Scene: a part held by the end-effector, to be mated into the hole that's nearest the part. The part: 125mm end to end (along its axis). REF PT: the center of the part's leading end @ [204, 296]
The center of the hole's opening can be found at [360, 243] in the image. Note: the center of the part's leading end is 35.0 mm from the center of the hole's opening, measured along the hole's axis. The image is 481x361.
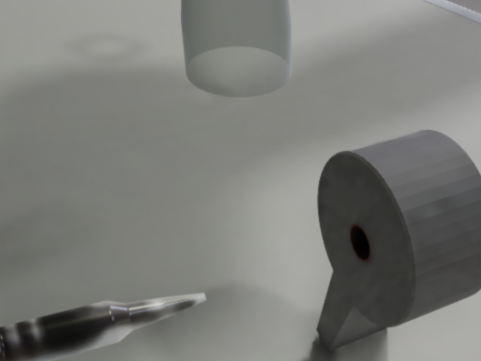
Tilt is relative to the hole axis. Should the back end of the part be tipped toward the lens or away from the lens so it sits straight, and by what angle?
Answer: Away from the lens, 2°
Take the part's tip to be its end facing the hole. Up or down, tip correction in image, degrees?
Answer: Up 4°
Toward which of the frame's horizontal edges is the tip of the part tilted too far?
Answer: Toward the bottom edge
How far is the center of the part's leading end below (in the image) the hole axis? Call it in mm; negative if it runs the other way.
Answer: 0.2
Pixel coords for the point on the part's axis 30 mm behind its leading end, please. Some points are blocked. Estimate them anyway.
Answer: [36, 341]
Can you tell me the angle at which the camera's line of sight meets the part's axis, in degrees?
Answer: 77°
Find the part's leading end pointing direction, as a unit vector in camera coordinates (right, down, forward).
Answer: [0.88, -0.27, 0.39]
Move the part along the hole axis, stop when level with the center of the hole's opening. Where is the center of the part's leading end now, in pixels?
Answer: [361, 243]
